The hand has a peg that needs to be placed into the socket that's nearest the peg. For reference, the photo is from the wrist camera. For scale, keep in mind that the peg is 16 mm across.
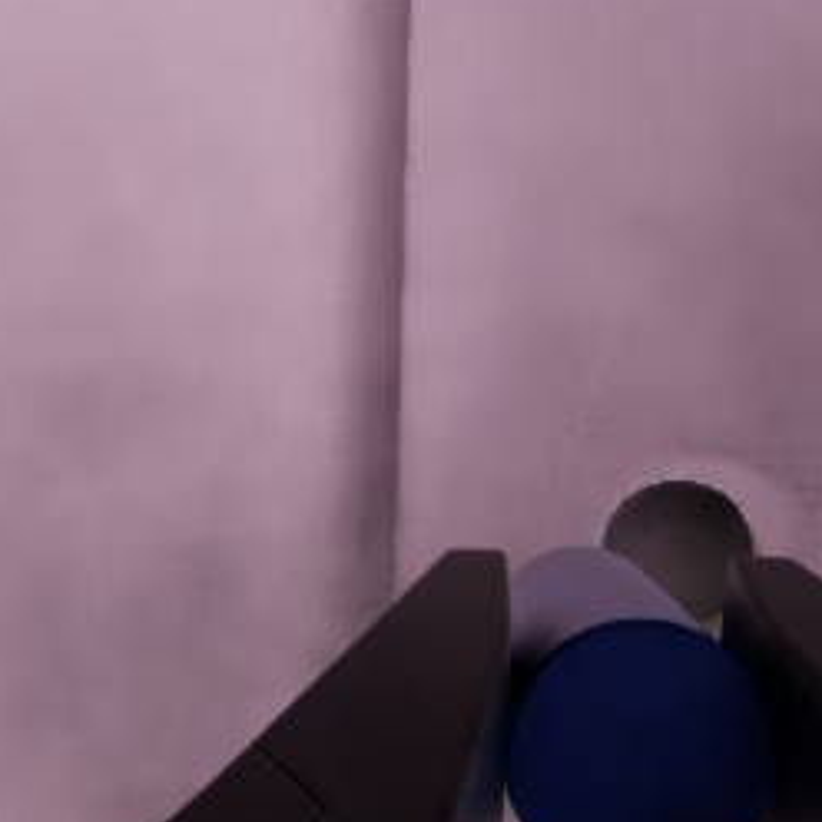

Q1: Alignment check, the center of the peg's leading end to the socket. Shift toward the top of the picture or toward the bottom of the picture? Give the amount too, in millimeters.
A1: up, 5 mm
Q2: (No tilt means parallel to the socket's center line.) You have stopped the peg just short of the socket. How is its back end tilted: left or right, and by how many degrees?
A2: Right, 7°
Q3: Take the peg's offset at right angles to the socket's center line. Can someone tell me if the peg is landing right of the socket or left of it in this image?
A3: It's landing left of it.
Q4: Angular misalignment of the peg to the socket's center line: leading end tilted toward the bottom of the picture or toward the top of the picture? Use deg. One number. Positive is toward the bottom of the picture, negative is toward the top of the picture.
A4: -1
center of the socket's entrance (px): (678, 560)
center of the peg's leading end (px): (578, 635)
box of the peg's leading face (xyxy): [488, 545, 667, 724]
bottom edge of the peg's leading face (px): (578, 724)
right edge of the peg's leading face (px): (667, 634)
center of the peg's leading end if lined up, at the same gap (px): (683, 583)
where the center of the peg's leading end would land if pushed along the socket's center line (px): (590, 603)
